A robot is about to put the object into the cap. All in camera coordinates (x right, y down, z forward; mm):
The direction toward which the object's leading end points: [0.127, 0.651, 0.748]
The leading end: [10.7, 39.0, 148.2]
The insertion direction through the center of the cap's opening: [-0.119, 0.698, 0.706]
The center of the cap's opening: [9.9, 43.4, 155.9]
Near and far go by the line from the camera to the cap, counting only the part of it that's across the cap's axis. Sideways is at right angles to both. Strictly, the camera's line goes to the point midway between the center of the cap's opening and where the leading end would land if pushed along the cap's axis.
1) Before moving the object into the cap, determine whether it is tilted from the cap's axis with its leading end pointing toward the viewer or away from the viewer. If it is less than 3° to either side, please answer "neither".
away
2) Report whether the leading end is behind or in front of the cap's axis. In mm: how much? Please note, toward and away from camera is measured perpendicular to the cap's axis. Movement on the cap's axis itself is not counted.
2.2 mm in front
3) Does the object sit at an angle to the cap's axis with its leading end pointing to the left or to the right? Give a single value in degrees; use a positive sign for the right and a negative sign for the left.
12
